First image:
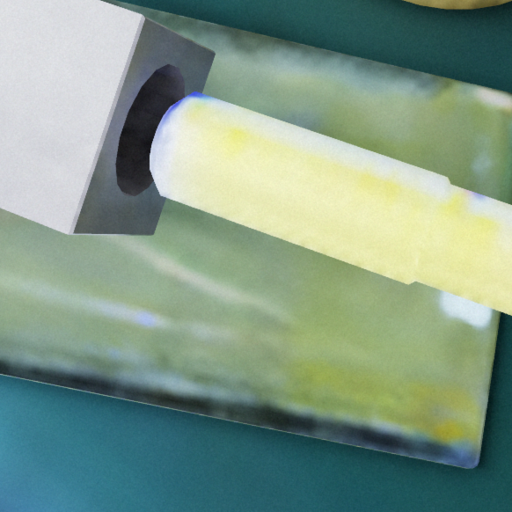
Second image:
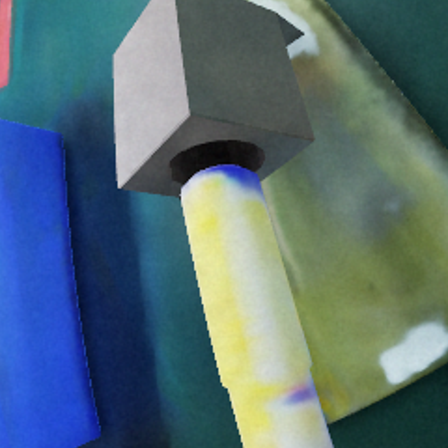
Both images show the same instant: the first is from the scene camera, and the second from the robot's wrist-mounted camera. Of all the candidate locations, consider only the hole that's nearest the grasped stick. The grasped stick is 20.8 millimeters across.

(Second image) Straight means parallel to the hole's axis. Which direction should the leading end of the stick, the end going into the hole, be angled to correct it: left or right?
right
